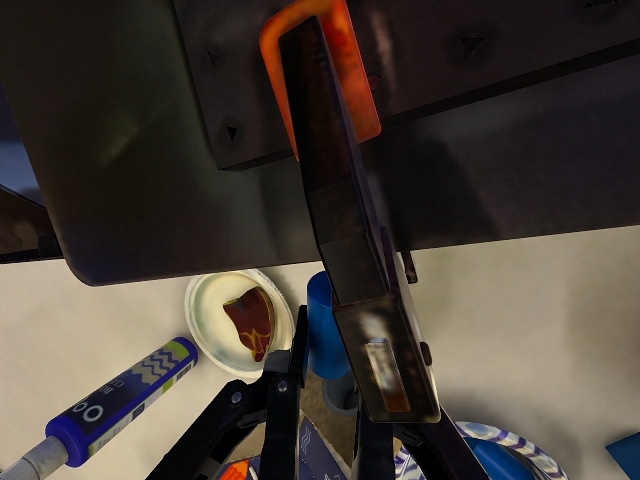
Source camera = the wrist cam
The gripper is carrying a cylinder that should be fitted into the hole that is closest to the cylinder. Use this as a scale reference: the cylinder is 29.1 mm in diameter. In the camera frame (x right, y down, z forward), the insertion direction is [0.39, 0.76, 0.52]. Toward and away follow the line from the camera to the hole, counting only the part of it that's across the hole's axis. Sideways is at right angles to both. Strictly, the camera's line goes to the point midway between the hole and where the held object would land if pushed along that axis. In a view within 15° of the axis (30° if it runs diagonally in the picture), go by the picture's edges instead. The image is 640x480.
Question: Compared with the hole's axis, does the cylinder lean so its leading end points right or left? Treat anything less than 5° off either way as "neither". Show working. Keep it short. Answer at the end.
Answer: Leading end at (329, 357)
30 mm back along its center line: (331, 325)
If it were straight, that would be at (310, 330)
The difference has a component of 20.1 px right
At about 1.77 px/mm, that's 20.1 / 1.77 = 11.4 mm
Its back end leans asin(11.4 / 30) = 22° that way, so its leading end points left
Answer: left
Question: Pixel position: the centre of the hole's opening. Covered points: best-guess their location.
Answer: (347, 384)
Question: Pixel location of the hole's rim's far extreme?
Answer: (335, 367)
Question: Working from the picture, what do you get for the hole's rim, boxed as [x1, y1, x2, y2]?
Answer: [326, 362, 368, 409]
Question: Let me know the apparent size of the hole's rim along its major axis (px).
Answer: 48 px
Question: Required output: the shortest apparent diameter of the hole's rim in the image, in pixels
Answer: 42 px
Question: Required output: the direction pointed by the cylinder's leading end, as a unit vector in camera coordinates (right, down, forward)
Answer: [-0.02, 0.86, 0.52]
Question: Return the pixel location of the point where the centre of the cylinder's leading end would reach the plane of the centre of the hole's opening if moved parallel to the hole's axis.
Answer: (346, 381)
